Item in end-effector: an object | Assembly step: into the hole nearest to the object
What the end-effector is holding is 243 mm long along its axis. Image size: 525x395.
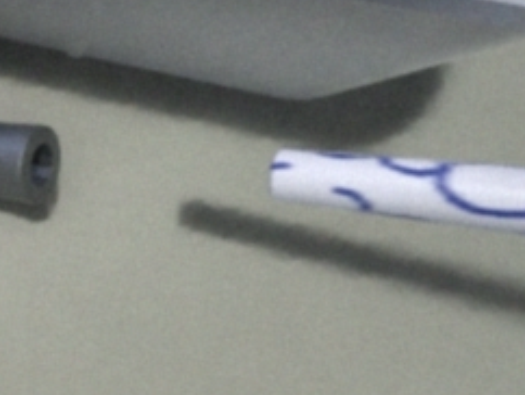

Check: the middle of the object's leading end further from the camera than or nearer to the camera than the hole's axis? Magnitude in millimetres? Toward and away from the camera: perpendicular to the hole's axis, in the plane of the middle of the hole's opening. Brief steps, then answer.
Leading end at [270, 173], hole at [42, 165]
Gap along the axis ≈ 32.3 mm
Pushed straight in, it lands at [57, 151]
Its miss has a component of 13.0 px further from the camera
Scale that way ≈ 2.65 px/mm
Offset = 13.0 / 2.65 = 4.9 mm
So: further, 4.9 mm
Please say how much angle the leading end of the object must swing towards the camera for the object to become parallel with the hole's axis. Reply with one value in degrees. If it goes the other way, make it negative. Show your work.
If it were straight, the object would be seen about 85° from end-on
It's seen about 85° from end-on
Its rear end leans 85 - 85 = 0°
So: 0
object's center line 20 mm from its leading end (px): [493, 197]
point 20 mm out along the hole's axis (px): [162, 180]
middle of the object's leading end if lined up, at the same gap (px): [263, 193]
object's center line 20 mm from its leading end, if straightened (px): [493, 196]
